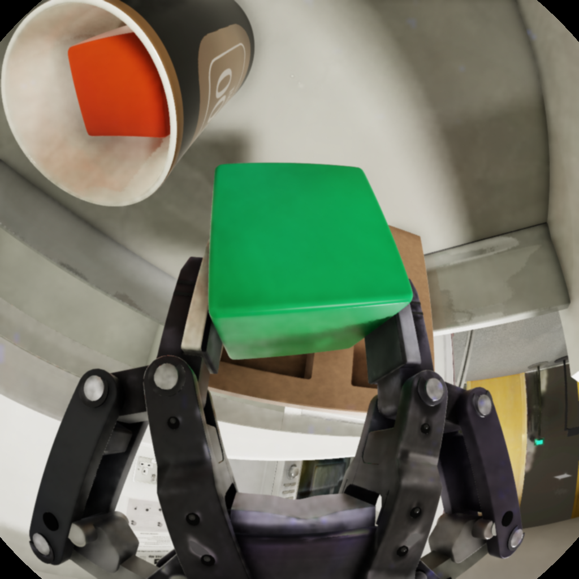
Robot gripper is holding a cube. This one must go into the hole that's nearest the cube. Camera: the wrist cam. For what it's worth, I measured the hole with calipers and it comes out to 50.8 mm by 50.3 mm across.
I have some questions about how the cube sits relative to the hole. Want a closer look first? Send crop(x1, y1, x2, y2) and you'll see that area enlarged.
crop(100, 120, 400, 420)
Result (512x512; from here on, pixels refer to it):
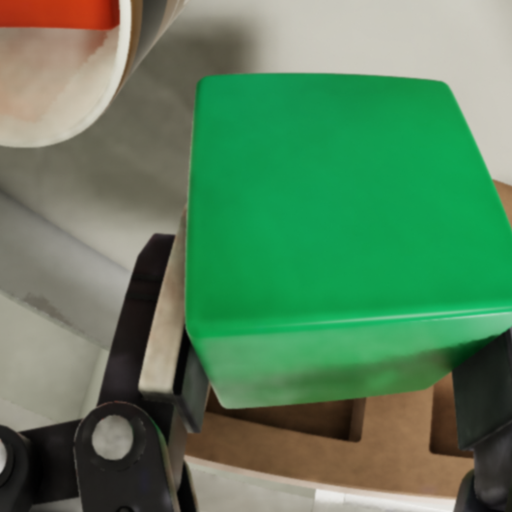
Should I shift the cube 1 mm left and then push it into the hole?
No. Tilt the cube's rear end 3° right and 3° farther from the camera, pivoting on its leading end. Roll it 16° clockwise, as seen from its rear end. Then make that move, and push it straight in.
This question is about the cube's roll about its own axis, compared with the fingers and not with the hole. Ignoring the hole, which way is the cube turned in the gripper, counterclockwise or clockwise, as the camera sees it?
It's turned counterclockwise in the gripper.
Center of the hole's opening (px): [294, 351]
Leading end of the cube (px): [315, 303]
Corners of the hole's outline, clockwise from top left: [236, 266], [378, 299], [360, 443], [197, 409]
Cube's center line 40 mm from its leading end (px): [340, 205]
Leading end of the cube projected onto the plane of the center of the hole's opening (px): [296, 352]
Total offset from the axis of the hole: 1 mm
